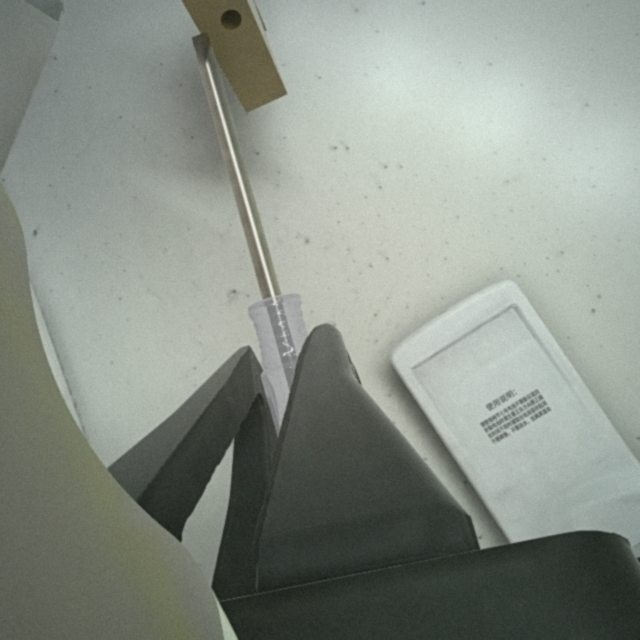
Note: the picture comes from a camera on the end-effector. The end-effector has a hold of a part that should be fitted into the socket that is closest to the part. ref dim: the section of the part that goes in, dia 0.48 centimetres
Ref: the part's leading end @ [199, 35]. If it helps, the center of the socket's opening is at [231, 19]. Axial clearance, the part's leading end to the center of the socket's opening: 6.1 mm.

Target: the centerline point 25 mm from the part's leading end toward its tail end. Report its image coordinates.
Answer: [224, 125]
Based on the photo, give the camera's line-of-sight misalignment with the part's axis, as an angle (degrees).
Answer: 53
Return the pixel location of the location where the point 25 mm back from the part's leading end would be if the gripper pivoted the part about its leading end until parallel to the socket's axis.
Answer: [221, 107]
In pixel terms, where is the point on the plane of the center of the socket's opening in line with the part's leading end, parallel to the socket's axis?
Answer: [194, 18]
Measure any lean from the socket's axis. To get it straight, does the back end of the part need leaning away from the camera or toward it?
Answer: Toward the camera
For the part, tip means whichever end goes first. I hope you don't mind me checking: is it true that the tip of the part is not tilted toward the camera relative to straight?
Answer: No
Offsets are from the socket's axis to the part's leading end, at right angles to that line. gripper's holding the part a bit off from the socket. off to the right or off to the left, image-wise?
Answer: to the left
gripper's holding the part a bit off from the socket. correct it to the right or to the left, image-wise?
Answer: to the right
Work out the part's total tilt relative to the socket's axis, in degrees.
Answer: 15
